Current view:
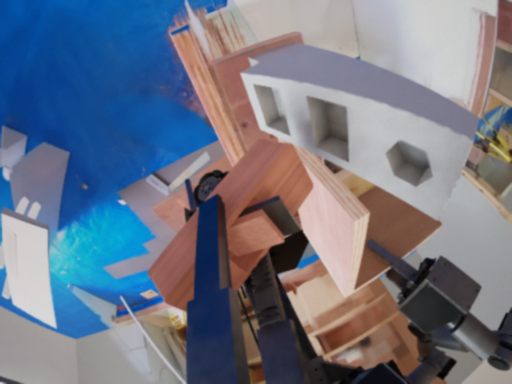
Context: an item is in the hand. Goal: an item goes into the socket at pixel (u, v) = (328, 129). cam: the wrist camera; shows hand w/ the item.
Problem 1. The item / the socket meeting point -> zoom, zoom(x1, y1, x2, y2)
zoom(80, 80, 380, 380)
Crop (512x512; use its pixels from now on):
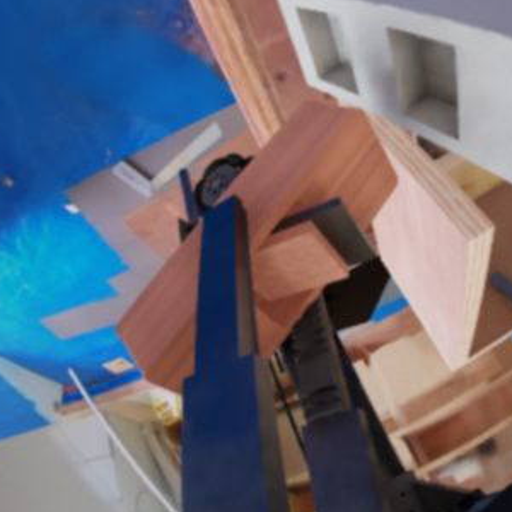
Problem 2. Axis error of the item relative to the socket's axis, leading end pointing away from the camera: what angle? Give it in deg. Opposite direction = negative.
1
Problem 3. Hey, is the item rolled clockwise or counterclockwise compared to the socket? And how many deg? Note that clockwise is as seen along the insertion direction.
counterclockwise, 10°
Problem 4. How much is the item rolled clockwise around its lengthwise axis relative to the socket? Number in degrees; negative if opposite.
-10
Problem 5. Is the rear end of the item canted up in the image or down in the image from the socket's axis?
down
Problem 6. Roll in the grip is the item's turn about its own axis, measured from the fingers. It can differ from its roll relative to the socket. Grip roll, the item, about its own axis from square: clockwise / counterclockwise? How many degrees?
clockwise, 2°
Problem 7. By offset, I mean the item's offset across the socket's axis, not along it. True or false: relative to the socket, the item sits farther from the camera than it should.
True
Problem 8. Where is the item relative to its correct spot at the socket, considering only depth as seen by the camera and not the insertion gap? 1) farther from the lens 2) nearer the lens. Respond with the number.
1
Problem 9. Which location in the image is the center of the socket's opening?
(424, 84)
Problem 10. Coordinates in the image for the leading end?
(353, 140)
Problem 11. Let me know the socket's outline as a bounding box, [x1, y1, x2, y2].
[385, 26, 459, 141]
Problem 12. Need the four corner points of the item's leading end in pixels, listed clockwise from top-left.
(305, 98), (360, 104), (399, 181), (348, 166)
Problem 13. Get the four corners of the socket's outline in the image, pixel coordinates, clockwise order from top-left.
(385, 26), (454, 45), (459, 141), (401, 114)
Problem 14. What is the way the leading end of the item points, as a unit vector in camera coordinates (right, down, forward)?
[0.60, -0.75, 0.27]
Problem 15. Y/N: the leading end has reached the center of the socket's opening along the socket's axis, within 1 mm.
no
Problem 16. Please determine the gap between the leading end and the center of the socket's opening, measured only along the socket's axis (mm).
25.8 mm
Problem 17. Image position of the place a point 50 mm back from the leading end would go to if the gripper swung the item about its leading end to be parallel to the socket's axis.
(252, 224)
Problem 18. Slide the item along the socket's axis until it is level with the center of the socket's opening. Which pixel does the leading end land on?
(397, 104)
